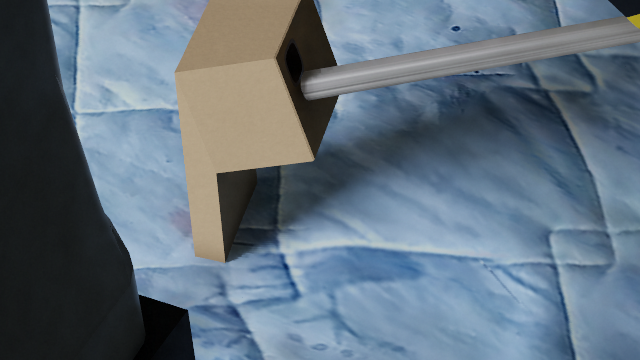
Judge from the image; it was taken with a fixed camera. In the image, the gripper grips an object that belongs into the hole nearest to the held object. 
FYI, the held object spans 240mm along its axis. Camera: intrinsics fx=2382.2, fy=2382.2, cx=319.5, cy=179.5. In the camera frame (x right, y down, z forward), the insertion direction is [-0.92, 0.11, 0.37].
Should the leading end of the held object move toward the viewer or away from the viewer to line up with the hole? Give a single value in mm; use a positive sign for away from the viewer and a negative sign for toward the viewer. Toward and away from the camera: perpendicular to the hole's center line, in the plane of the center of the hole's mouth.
-1.5
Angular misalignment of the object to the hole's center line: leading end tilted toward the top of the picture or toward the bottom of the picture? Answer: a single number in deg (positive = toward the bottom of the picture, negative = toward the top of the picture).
2
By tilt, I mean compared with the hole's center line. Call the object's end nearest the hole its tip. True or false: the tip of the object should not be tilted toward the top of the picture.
False
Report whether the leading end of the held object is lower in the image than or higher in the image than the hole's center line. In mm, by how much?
Lower, 7.0 mm
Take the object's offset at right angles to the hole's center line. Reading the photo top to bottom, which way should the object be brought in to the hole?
Toward the top
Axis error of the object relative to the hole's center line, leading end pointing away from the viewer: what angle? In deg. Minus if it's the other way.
-2
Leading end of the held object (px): [304, 86]
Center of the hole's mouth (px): [294, 62]
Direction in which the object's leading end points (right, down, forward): [-0.93, 0.15, 0.33]
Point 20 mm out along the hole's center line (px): [360, 53]
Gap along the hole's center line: 1.5 mm
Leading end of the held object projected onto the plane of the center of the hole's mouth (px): [299, 87]
